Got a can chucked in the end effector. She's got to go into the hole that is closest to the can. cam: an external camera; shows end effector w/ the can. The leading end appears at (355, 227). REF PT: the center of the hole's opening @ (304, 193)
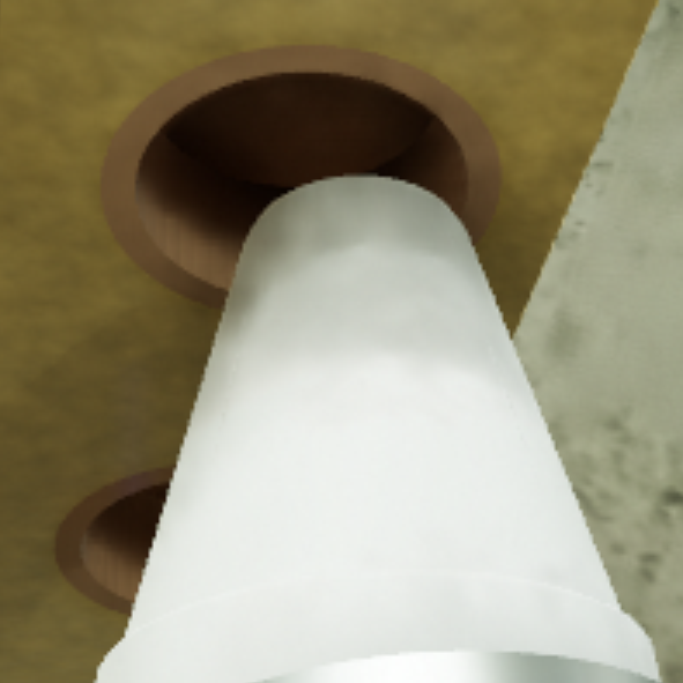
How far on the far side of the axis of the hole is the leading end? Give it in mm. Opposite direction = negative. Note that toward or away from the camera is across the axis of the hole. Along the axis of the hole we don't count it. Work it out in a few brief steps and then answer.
Leading end at (355, 227), hole at (304, 193)
Gap along the axis ≈ 3.6 mm
Pushed straight in, it lands at (351, 196)
Its miss has a component of 6.3 px away from the camera
Scale that way ≈ 8.39 px/mm
Offset = 6.3 / 8.39 = 0.8 mm
Answer: 0.8
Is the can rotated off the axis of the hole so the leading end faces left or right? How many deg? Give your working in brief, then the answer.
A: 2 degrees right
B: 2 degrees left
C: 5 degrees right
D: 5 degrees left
Leading end at (355, 227)
30 mm back along its center line: (376, 565)
If it were straight, that would be at (388, 551)
The difference has a component of 12.1 px left
At about 14.74 px/mm, that's 12.1 / 14.74 = 0.8 mm
Its rear end leans asin(0.8 / 30) = 2° that way, so its leading end points right
Answer: A
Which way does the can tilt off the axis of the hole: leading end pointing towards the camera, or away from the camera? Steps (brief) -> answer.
Leading end at (355, 227)
30 mm back along its center line: (376, 565)
If it were straight, that would be at (388, 551)
The difference has a component of 13.5 px away from the camera
At about 7.79 px/mm, that's 13.5 / 7.79 = 1.7 mm
Its rear end leans asin(1.7 / 30) = 3° that way, so its leading end points towards the camera
Answer: Towards
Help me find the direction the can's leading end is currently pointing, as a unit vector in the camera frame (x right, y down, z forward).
[-0.07, -0.73, 0.68]
